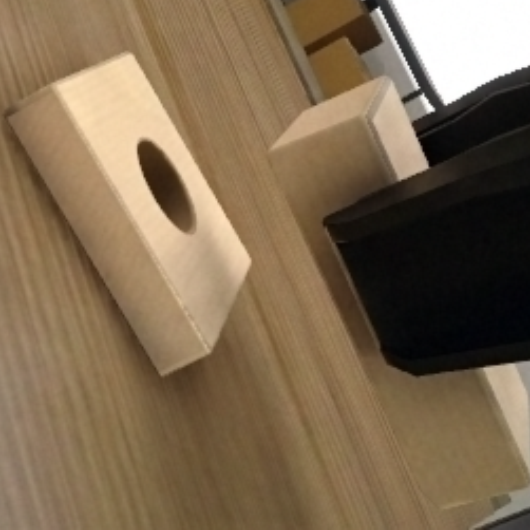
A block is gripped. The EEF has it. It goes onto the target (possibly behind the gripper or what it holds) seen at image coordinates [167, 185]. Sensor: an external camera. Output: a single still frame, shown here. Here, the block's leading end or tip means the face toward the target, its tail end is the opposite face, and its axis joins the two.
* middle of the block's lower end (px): [360, 304]
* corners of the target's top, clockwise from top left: [50, 80], [130, 47], [254, 262], [213, 357]
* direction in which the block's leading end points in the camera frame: [-0.84, 0.35, 0.42]
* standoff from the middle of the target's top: 19.0 mm
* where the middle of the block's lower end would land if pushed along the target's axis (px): [256, 351]
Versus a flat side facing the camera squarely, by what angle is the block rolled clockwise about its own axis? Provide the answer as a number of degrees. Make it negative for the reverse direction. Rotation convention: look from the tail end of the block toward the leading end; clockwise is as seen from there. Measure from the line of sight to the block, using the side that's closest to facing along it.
-18.7
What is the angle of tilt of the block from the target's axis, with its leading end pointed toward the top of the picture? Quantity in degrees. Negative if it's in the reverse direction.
4.8
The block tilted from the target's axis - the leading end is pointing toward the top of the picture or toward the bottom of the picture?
up
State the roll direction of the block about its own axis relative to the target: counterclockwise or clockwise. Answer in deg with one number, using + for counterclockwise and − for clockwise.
-0.6
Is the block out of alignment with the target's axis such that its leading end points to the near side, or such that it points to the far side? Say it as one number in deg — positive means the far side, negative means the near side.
3.9
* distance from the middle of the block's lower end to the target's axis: 31.2 mm
